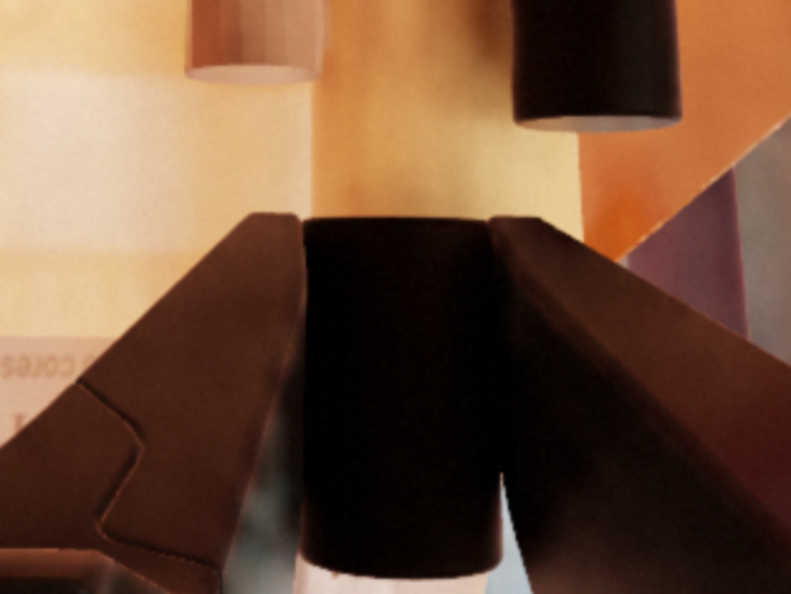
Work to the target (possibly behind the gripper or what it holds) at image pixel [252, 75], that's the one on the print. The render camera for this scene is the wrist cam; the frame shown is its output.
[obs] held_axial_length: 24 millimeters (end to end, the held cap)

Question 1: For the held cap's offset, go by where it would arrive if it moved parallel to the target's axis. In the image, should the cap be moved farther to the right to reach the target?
No
